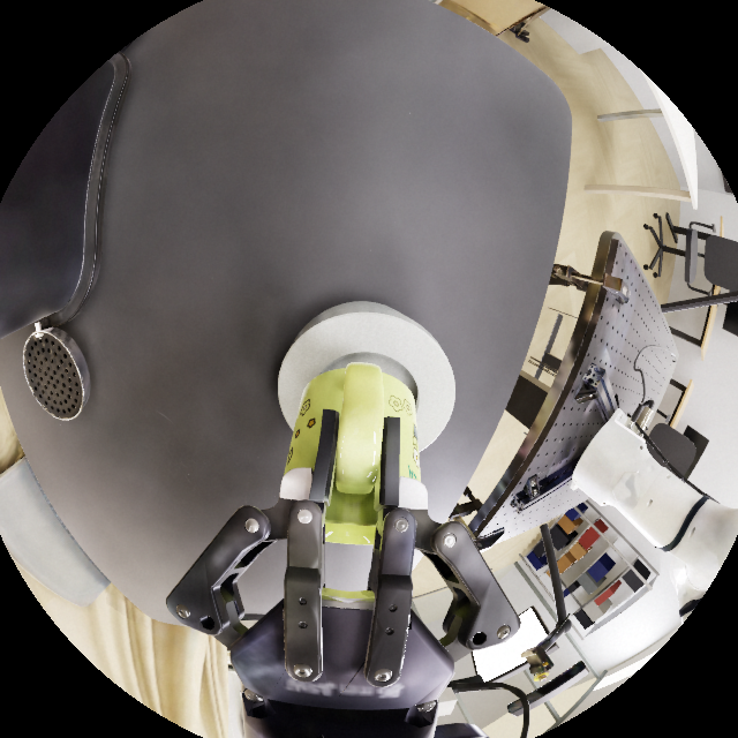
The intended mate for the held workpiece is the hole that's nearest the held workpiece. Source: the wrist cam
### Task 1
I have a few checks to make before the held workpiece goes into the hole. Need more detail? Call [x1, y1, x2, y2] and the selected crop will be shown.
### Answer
[220, 270, 550, 600]
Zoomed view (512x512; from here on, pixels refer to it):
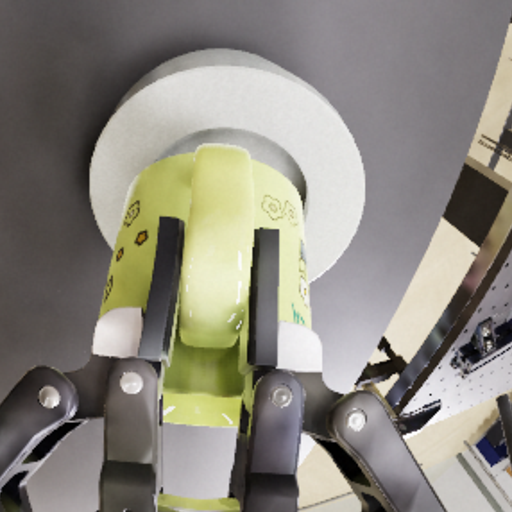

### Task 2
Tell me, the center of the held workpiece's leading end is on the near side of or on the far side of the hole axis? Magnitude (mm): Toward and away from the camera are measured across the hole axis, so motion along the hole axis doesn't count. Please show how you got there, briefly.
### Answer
Leading end at (214, 209), hole at (225, 205)
Gap along the axis ≈ 17.8 mm
Pushed straight in, it lands at (216, 191)
Its miss has a component of 13.7 px to the near side
Scale that way ≈ 1.65 px/mm
Offset = 13.7 / 1.65 = 8.3 mm
Answer: 8.3 mm to the near side

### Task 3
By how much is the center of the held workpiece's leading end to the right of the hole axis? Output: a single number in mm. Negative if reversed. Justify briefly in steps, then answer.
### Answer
Leading end at (214, 209), hole at (225, 205)
Gap along the axis ≈ 17.8 mm
Pushed straight in, it lands at (216, 191)
Its miss has a component of 10.8 px left
Scale that way ≈ 1.93 px/mm
Offset = 10.8 / 1.93 = 5.6 mm
Answer: -5.6

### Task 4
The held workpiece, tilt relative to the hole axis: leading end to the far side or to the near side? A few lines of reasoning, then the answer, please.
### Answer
Leading end at (214, 209)
50 mm back along its center line: (206, 306)
If it were straight, that would be at (205, 279)
The difference has a component of 33.8 px to the far side
At about 1.78 px/mm, that's 33.8 / 1.78 = 19.0 mm
Its tail end leans asin(19.0 / 50) = 22° that way, so its leading end points to the near side
Answer: Near side

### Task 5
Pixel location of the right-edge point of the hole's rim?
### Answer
(307, 213)

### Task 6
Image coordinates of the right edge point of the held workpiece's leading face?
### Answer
(300, 215)

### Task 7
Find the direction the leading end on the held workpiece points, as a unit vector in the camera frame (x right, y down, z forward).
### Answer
[0.04, -0.74, 0.68]

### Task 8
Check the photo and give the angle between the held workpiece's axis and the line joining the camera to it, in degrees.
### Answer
55
